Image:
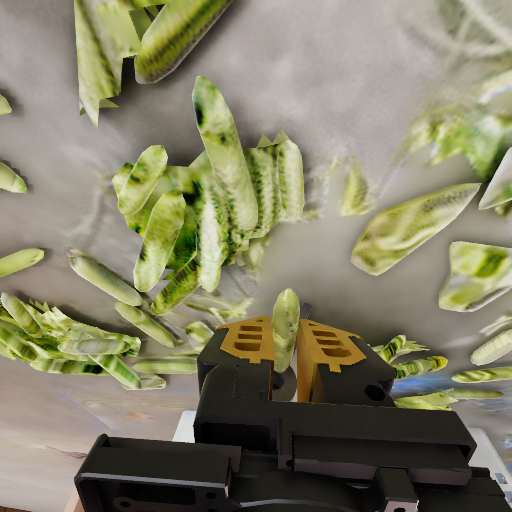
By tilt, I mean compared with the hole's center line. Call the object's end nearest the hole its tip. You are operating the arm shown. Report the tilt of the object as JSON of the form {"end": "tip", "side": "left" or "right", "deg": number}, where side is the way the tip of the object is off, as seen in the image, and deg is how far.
{"end": "tip", "side": "right", "deg": 5}
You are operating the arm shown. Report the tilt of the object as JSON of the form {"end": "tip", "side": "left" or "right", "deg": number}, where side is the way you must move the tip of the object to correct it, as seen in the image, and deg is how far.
{"end": "tip", "side": "left", "deg": 5}
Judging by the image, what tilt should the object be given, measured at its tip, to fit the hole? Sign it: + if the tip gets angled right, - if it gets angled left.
-5°
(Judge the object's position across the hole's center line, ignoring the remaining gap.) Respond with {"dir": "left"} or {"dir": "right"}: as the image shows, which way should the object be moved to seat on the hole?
{"dir": "left"}
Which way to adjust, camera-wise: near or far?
Near.
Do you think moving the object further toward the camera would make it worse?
No
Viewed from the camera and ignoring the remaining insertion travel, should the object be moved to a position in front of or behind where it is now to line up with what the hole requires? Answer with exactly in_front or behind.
in_front
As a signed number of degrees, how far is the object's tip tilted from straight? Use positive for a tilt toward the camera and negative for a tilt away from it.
+6°
